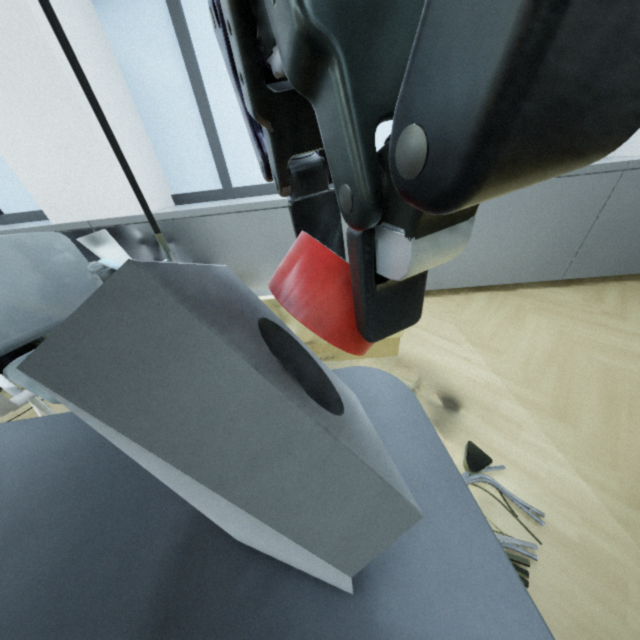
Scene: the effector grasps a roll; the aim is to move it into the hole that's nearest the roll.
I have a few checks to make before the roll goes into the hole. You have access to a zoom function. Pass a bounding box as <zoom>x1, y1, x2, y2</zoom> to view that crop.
<zoom>150, 260, 390, 500</zoom>
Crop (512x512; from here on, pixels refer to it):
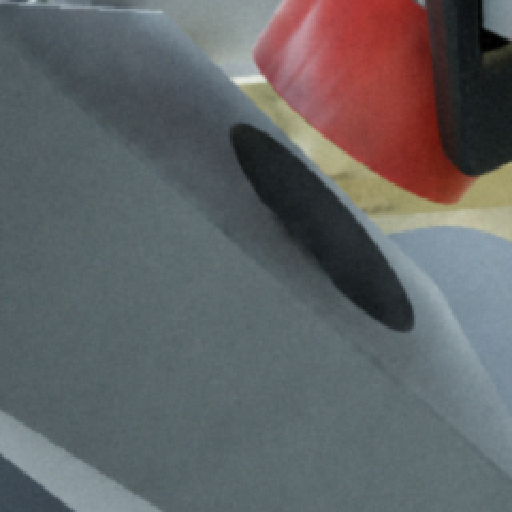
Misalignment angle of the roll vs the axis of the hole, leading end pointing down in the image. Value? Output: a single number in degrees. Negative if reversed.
10
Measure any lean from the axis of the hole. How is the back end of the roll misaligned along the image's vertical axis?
Tilted up
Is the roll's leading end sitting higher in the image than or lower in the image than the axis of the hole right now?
higher
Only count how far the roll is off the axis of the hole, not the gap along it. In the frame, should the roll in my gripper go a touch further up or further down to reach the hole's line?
down
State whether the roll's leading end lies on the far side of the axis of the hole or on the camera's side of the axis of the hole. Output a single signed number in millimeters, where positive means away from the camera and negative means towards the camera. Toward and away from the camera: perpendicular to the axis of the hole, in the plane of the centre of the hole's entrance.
1.7
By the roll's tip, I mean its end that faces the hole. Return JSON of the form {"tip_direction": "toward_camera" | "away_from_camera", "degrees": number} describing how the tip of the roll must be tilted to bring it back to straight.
{"tip_direction": "toward_camera", "degrees": 12}
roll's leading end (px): (360, 119)
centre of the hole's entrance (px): (326, 218)
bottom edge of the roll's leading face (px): (459, 197)
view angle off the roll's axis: 77 deg
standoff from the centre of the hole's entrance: 18.7 mm
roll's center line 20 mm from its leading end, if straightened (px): (432, 53)
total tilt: 15 deg
